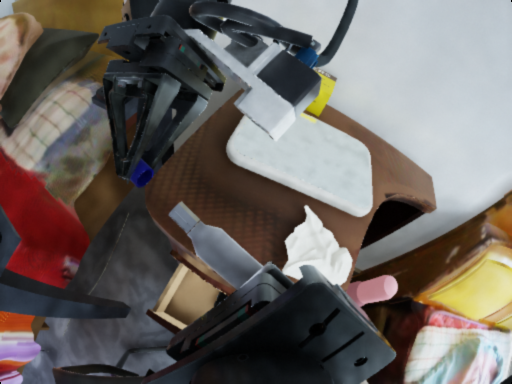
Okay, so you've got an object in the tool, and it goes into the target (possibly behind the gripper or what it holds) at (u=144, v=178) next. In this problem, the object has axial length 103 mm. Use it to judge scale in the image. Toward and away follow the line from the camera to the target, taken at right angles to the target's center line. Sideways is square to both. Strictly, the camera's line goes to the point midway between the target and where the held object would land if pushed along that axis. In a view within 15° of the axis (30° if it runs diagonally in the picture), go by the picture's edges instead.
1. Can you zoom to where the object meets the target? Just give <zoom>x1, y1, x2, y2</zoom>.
<zoom>130, 150, 240, 260</zoom>
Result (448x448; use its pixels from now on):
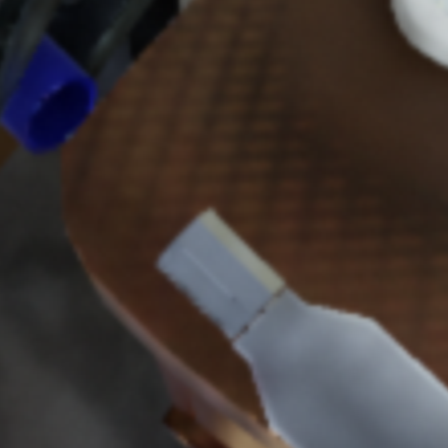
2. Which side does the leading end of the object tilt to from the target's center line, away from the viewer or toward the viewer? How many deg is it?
Toward, 12.8°
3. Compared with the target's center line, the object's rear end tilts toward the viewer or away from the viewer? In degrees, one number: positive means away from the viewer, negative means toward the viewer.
12.8
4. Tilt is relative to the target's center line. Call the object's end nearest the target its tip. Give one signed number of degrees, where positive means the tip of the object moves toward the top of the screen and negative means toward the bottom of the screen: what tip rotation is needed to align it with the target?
-2.1
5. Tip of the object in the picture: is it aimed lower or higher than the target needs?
higher
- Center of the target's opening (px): x=59, y=115
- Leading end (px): x=183, y=237
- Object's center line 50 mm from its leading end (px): x=393, y=435
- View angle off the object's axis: 83.5°
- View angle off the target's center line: 59.8°
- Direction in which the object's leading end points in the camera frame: [-0.71, -0.70, -0.10]
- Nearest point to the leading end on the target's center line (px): x=183, y=236
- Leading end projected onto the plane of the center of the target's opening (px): x=59, y=116
